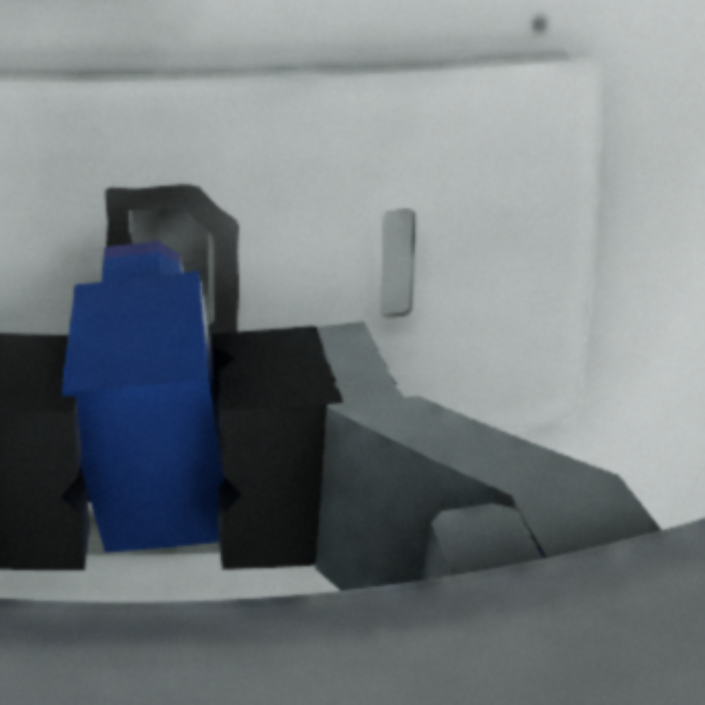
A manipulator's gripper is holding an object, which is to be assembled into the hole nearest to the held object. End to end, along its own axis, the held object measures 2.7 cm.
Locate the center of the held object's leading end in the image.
[151, 305]
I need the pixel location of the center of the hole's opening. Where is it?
[172, 281]
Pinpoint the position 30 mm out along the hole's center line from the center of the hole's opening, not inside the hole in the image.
[180, 387]
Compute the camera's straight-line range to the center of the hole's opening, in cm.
11.3 cm
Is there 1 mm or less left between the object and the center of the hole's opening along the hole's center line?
no
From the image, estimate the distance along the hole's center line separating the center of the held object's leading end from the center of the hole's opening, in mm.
8.6 mm
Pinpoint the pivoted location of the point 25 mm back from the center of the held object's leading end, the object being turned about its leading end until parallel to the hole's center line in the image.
[152, 403]
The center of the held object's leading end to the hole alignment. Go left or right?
right
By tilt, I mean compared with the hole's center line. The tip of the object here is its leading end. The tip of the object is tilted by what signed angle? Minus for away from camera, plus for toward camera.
+15°
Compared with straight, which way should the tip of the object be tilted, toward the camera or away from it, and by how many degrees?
Away from the camera, 15°
